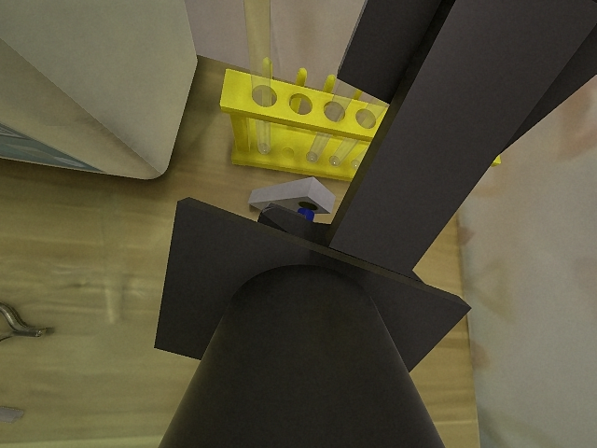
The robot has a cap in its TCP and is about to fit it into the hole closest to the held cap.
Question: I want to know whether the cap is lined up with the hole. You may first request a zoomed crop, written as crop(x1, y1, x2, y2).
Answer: crop(240, 150, 340, 250)
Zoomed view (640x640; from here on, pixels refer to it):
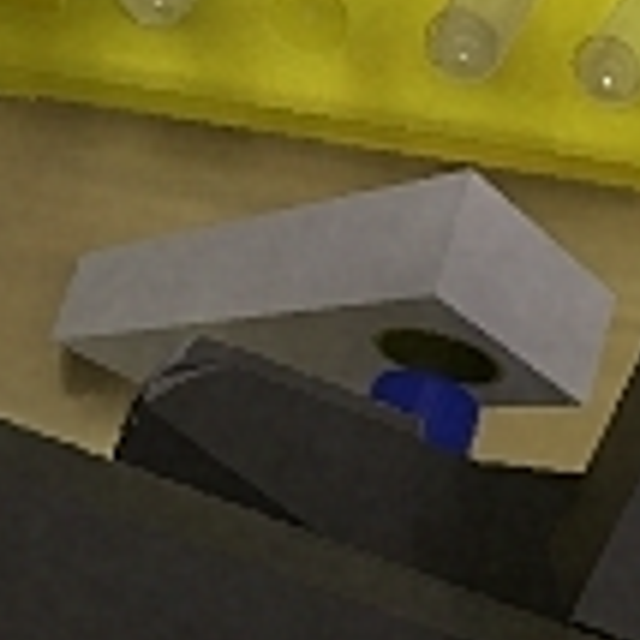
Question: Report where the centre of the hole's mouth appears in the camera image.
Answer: x=438, y=358
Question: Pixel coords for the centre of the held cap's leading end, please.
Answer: x=427, y=394
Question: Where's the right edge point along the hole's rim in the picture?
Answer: x=498, y=375
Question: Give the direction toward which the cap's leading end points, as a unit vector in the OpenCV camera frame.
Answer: [0.27, -0.92, 0.28]
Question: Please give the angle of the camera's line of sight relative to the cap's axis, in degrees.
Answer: 69.2
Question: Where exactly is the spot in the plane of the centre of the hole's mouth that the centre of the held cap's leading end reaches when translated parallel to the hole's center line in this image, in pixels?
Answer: x=434, y=368
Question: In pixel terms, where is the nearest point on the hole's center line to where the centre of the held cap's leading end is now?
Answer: x=430, y=385
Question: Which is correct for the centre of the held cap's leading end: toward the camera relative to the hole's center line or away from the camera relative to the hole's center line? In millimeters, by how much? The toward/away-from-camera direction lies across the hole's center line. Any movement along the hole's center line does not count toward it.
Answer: Hard to tell from this view: somewhere between 3.0 mm toward and 8.0 mm away. A closer look or another angle would help.
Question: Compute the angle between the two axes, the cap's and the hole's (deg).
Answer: 2.6
